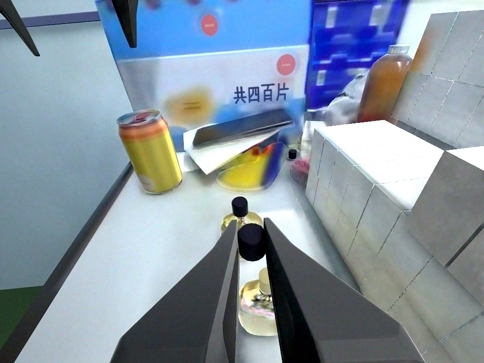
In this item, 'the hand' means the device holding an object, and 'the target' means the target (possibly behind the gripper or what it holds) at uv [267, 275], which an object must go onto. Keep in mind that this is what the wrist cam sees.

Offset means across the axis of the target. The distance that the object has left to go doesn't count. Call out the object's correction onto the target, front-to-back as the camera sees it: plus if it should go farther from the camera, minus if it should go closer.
+3 mm
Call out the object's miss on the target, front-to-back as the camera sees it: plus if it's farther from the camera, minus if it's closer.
-3 mm
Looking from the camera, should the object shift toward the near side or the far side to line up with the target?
Far side
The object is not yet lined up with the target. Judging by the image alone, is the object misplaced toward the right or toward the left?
Toward the left
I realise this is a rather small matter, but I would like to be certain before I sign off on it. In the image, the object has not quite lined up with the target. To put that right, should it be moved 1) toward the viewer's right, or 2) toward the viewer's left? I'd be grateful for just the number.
1
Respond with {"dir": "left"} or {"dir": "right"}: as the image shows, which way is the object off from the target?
{"dir": "left"}
